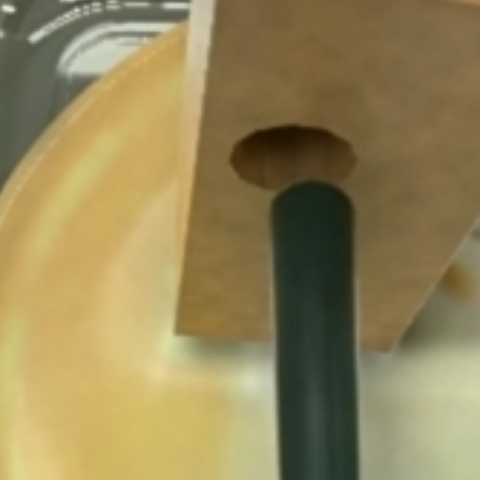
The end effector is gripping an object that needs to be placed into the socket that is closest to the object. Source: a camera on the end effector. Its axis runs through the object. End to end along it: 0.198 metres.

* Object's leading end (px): (311, 189)
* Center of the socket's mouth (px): (293, 160)
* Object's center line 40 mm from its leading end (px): (317, 432)

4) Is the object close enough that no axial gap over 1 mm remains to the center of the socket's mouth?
Yes
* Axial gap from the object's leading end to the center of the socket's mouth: 0.8 mm
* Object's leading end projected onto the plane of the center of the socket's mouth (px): (311, 184)
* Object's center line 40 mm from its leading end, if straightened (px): (313, 435)

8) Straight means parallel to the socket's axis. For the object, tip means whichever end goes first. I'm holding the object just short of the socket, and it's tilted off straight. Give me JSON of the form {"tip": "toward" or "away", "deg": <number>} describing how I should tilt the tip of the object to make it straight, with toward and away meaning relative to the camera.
{"tip": "toward", "deg": 2}

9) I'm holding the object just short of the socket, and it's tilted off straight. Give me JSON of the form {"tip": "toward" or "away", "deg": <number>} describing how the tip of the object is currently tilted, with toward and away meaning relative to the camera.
{"tip": "away", "deg": 2}

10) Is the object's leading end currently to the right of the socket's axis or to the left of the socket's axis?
Right

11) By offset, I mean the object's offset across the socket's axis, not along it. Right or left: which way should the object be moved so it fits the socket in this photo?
left

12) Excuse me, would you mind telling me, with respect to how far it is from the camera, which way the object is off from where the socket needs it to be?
Too far from the camera

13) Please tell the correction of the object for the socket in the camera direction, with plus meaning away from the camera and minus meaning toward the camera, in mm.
-6.1 mm

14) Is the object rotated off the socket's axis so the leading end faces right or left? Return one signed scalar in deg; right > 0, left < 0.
-1
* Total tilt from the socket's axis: 2°
